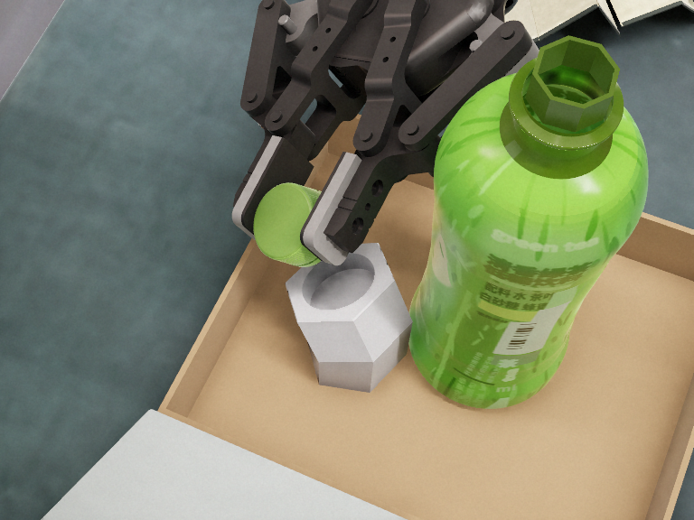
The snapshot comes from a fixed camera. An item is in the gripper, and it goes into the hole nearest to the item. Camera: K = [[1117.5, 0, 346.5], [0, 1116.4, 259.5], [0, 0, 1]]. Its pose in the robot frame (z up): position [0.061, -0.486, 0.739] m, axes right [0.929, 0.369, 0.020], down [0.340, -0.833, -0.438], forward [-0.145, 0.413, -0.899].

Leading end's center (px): (308, 228)
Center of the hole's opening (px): (338, 280)
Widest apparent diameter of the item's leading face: 78 px
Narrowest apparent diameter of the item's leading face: 59 px
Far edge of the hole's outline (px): (327, 258)
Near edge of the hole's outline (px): (349, 304)
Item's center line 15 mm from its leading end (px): (283, 221)
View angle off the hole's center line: 48°
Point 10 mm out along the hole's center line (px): (330, 264)
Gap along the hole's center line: 32.0 mm
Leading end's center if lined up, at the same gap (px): (311, 225)
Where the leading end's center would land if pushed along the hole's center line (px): (335, 284)
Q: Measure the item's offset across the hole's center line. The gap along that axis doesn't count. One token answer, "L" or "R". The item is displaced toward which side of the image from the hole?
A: L
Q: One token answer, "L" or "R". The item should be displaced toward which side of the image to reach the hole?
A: R
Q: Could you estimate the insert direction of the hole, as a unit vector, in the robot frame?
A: [0.43, -0.18, -0.88]
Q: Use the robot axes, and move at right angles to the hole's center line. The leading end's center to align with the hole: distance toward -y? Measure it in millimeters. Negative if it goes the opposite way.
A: -1.8
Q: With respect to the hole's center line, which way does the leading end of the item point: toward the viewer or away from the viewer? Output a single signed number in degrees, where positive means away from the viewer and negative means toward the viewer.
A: 21
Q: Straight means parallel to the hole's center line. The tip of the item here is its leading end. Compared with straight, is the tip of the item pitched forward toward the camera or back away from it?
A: The tip is pitched back away from the camera.
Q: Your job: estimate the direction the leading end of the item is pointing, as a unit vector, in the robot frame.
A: [0.50, 0.41, -0.77]
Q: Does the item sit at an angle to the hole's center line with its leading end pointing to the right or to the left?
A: Right
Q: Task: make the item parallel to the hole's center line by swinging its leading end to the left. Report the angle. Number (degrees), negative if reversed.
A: 29
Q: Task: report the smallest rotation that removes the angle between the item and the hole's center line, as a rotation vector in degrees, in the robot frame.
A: [-30, 7, -16]
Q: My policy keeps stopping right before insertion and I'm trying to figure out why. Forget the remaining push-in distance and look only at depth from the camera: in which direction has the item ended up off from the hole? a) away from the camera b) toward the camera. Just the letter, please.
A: b
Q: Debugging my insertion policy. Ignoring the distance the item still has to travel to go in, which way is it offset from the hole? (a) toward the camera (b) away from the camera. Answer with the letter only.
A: a
